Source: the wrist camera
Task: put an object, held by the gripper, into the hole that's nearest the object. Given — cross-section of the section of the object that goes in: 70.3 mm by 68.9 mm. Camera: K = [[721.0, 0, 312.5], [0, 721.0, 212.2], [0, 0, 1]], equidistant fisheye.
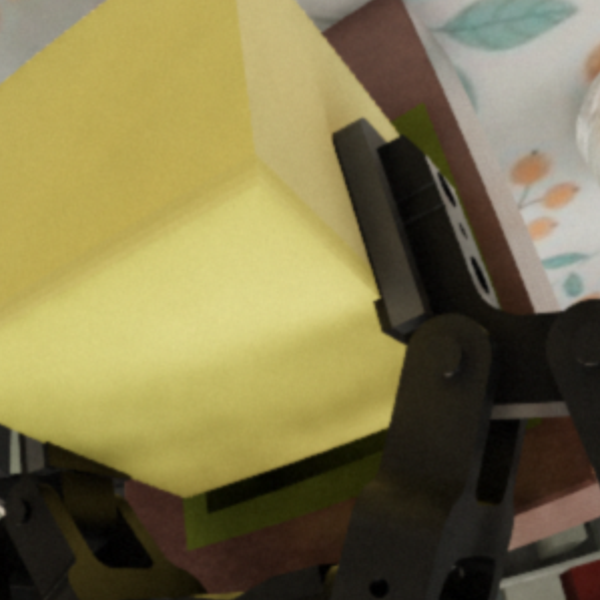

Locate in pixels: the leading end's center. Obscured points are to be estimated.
[297, 313]
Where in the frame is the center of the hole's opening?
[309, 324]
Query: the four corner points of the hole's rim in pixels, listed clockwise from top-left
[184, 267], [405, 137], [494, 403], [207, 514]
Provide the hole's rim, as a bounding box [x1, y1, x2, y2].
[184, 137, 494, 514]
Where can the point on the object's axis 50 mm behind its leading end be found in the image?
[147, 197]
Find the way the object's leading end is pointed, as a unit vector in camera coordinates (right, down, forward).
[0.53, 0.51, 0.68]
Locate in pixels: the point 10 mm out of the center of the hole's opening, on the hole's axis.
[284, 309]
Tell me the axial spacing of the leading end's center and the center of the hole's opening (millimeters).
11 mm
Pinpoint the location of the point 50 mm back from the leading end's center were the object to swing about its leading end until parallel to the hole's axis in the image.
[137, 214]
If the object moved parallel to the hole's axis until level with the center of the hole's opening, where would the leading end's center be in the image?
[324, 329]
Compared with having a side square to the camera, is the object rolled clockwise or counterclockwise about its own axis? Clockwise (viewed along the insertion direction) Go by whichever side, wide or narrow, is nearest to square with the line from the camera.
Clockwise
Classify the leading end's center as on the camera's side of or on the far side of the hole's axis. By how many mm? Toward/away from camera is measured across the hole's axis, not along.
Camera's side, 5 mm
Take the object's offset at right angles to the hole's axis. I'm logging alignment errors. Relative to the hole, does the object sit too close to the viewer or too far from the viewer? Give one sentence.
It sits too close to the viewer.
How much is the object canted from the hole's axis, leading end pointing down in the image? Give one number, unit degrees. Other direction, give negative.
4
